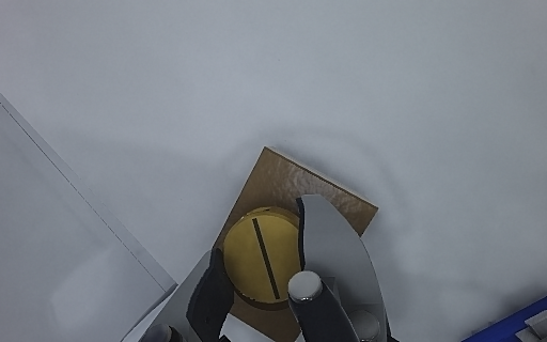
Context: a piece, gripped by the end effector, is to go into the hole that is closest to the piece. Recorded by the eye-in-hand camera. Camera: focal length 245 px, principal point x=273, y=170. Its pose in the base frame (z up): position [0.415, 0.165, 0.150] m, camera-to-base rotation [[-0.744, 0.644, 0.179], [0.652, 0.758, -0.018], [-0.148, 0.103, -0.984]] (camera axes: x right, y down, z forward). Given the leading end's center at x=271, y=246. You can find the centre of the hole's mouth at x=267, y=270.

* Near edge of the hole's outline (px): x=281, y=232
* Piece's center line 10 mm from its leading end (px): x=268, y=253
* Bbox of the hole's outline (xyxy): [226, 229, 310, 310]
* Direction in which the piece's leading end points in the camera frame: [0.12, -0.04, 0.99]
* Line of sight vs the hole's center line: 29.7°
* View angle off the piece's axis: 20.6°
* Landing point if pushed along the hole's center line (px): x=273, y=239
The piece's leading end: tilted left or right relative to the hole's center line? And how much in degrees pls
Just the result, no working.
0.1° left
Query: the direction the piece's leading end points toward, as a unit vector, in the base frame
[0.06, 0.03, -1.00]
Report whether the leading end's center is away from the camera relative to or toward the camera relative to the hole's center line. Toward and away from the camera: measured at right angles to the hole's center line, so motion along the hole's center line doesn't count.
Toward
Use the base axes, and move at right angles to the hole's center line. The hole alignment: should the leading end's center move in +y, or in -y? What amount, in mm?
11.2 mm +y
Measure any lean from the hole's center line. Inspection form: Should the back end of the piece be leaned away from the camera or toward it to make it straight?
The back end should be leaned 4.0° away from the camera.
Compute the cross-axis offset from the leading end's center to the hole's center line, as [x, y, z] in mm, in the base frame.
[14.0, 11.2, 0.0]
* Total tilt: 4.0°
